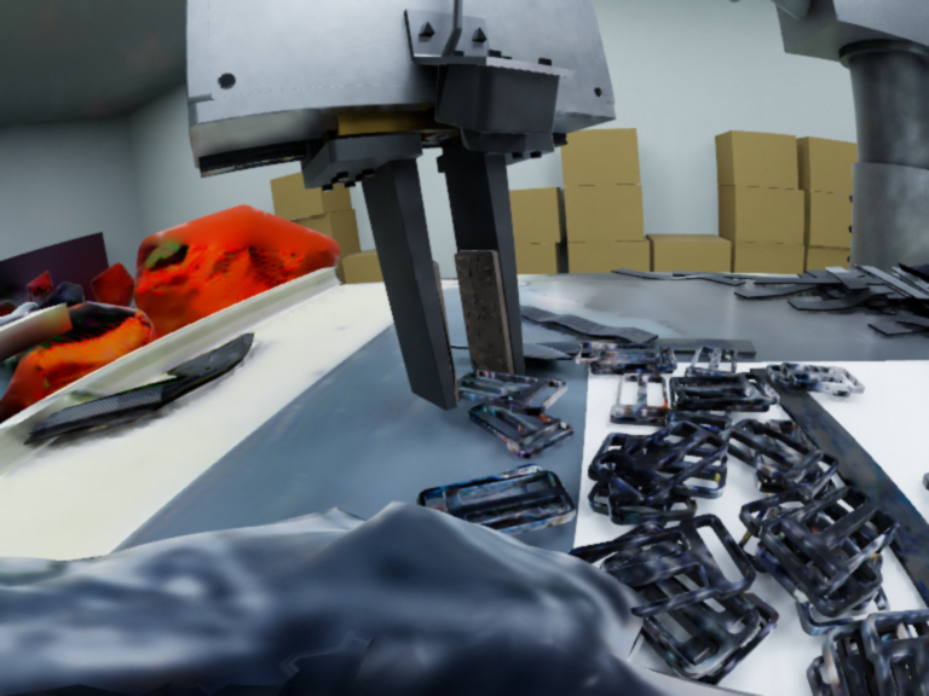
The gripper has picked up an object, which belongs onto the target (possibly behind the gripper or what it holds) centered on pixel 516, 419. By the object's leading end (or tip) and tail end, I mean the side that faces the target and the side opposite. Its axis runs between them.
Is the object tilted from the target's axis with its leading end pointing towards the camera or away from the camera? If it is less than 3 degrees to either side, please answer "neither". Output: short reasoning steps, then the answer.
If it were straight, the object would be seen about 64° from end-on
It's seen about 65° from end-on
Its tail end leans 65 - 64 = 1° away from the camera, so its leading end points towards the camera
Final answer: neither

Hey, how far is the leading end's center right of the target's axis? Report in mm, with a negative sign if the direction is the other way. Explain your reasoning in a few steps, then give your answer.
Leading end at (504, 392), target at (516, 419)
Gap along the axis ≈ 10.4 mm
Pushed straight on, it lands at (506, 420)
Its miss has a component of 10.2 px left
Scale that way ≈ 3.03 px/mm
Offset = 10.2 / 3.03 = 3.4 mm
Final answer: -3.4
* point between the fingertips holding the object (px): (467, 383)
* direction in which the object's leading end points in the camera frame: [0.12, 0.94, 0.32]
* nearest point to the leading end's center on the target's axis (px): (515, 391)
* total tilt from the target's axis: 1 degree
